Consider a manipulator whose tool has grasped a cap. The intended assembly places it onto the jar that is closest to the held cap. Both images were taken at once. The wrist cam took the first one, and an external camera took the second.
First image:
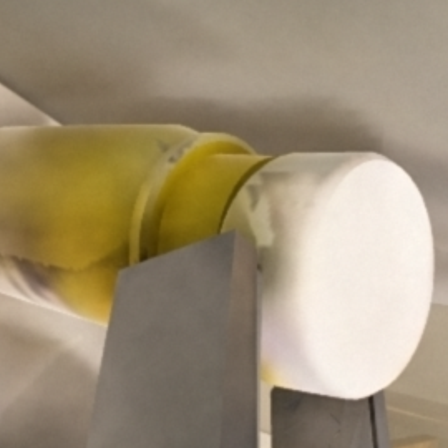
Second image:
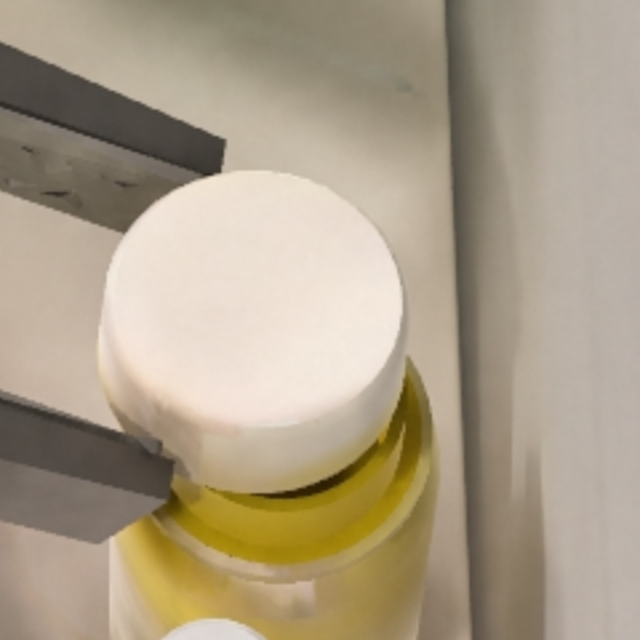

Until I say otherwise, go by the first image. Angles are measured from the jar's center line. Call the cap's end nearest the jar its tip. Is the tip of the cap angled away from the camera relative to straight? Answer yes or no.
yes
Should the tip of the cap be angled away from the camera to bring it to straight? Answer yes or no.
no
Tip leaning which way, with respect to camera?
Away from the camera.
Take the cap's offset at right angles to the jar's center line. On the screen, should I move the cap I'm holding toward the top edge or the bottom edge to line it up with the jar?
top
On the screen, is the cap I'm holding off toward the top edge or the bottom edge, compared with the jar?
bottom
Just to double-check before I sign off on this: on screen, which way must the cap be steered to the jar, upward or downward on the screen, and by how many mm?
Upward, 2.8 mm
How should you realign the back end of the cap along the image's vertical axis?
Tilt it down
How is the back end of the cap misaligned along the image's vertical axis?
Tilted up
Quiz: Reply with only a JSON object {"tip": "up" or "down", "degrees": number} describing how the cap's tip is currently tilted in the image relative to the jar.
{"tip": "down", "degrees": 3}
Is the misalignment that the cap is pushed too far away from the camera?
No
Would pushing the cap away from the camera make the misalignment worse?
No
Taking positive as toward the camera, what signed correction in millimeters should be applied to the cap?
-2.4 mm
